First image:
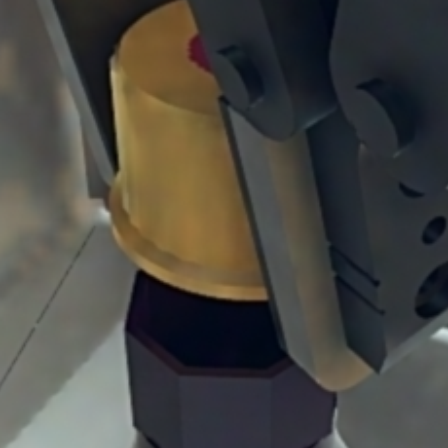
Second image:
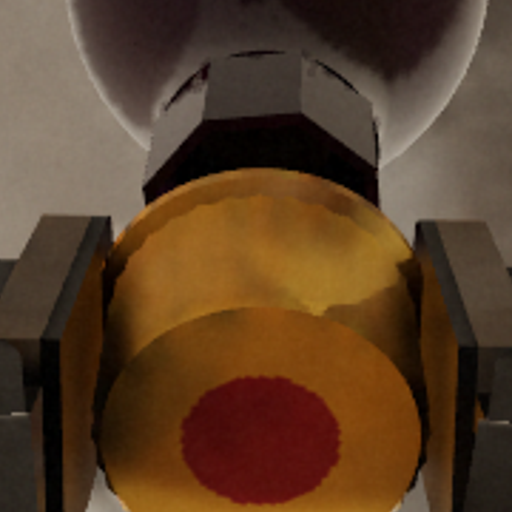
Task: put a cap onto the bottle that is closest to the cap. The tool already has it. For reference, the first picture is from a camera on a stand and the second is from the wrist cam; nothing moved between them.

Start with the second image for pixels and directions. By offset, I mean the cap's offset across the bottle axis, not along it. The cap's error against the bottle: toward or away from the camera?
Away

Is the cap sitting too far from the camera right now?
Yes

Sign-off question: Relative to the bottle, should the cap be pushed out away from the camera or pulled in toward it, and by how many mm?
In toward the camera, 3.7 mm
